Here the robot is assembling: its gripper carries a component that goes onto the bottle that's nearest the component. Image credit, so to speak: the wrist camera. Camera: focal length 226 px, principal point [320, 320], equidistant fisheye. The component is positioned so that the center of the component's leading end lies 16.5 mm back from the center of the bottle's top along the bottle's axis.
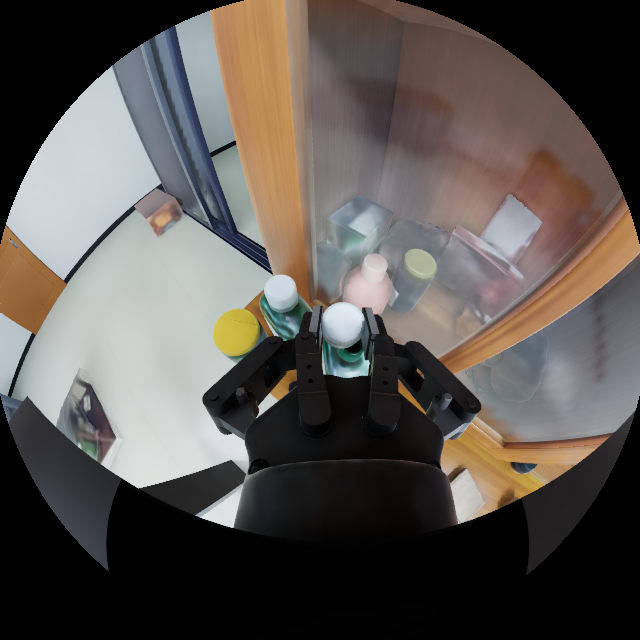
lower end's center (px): [341, 328]
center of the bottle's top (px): [353, 342]
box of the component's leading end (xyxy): [321, 309, 361, 348]
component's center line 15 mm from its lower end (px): [342, 325]
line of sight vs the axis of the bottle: 20 degrees
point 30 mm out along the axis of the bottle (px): [358, 328]
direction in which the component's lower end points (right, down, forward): [0.03, 0.19, 0.98]
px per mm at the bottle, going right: 1.2
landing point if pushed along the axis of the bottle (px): [339, 336]

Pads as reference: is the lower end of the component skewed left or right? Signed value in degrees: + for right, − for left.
0

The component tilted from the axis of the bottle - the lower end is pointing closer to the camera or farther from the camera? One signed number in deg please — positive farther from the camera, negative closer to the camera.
13

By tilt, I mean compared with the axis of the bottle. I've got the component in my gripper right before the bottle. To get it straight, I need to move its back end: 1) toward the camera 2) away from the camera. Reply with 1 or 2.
2

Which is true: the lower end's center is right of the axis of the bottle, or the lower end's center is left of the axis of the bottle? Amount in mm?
12.1 mm left

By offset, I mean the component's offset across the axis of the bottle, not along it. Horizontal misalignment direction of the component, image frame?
left

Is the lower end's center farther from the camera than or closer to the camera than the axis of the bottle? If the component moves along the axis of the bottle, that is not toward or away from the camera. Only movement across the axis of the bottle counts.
farther
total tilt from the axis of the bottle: 14 degrees
